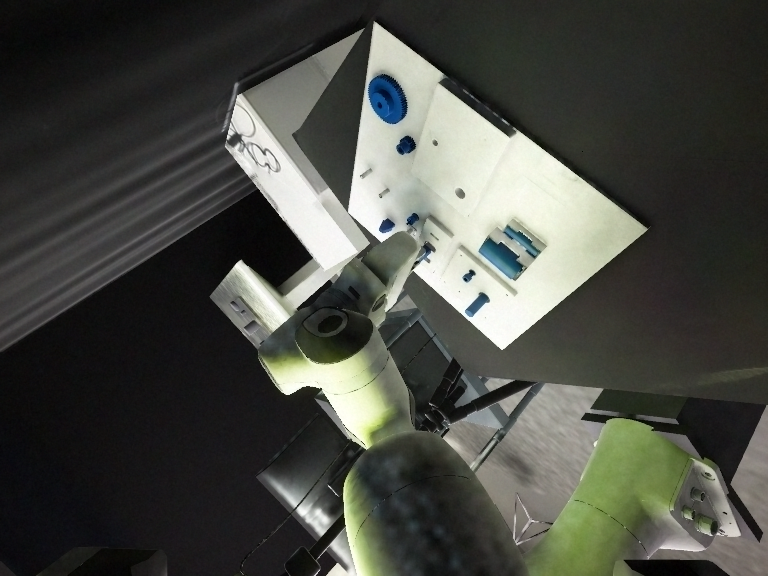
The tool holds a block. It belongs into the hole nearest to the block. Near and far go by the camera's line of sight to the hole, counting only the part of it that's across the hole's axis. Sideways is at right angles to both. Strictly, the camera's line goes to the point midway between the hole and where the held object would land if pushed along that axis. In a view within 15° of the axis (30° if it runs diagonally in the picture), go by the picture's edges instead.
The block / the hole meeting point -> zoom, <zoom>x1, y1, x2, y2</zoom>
<zoom>380, 190, 480, 290</zoom>
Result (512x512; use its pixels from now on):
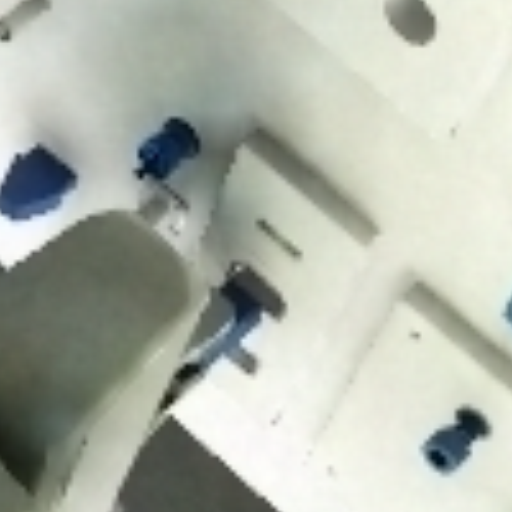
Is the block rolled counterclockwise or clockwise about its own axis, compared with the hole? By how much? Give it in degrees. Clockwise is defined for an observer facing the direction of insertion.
Unclear from this view: probably between 1° counterclockwise and 44° counterclockwise. A closer look or another angle would help.
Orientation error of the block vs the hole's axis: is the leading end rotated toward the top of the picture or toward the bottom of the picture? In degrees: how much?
Hard to tell from this view: probably between 14° up and 13° down. A closer look or another angle would help.
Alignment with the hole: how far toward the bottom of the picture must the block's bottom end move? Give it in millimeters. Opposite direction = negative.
0.4
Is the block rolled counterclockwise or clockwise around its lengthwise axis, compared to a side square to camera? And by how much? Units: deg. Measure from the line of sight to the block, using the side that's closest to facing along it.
Hard to tell from this view: somewhere between 12° clockwise and 31° counterclockwise. A closer look or another angle would help.
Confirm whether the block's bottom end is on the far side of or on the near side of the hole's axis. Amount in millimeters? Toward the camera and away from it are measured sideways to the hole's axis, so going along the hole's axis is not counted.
Unclear from this view: probably between 6.0 mm to the near side and 7.0 mm to the far side. I'd look again from closer, or from another side.
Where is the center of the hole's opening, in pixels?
[257, 290]
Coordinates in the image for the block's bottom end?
[243, 300]
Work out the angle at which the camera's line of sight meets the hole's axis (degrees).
58
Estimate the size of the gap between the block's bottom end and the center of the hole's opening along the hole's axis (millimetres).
6.0
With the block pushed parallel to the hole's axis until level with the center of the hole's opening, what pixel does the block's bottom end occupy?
[255, 290]
